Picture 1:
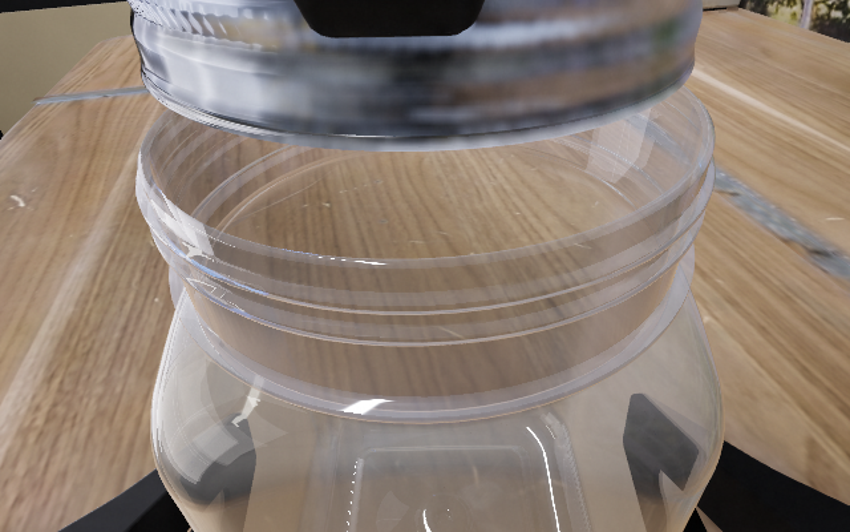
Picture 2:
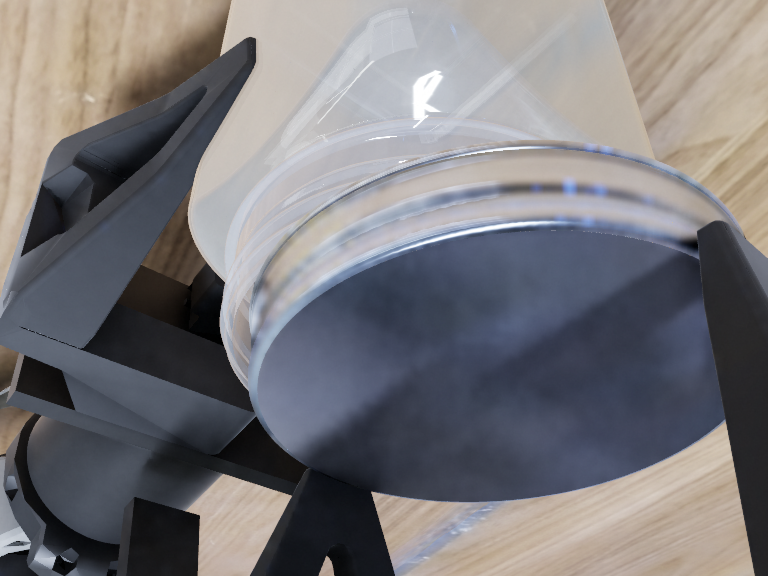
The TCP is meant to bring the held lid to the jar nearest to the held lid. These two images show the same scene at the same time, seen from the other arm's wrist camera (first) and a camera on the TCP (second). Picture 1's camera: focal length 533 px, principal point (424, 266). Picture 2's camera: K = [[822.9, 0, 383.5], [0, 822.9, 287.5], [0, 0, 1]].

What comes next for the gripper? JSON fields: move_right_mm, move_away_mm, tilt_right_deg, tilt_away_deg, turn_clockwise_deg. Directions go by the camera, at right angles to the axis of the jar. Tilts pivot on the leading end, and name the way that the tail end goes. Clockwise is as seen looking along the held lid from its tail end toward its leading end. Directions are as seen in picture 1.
{"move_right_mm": 0.2, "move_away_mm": -18.0, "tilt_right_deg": -2, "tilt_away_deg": 0, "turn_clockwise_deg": 0}
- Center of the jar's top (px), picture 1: (421, 101)
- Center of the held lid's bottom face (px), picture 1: (417, 41)
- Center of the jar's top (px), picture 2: (428, 353)
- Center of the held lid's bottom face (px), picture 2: (495, 323)
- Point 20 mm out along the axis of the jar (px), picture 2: (432, 445)
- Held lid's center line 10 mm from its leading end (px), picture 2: (501, 371)
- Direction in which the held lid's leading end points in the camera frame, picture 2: [-0.03, -0.78, 0.63]
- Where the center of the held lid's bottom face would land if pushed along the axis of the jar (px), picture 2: (493, 307)
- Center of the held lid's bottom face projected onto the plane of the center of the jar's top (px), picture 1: (418, 62)
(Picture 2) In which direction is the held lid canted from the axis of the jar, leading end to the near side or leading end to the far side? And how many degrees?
1° to the near side
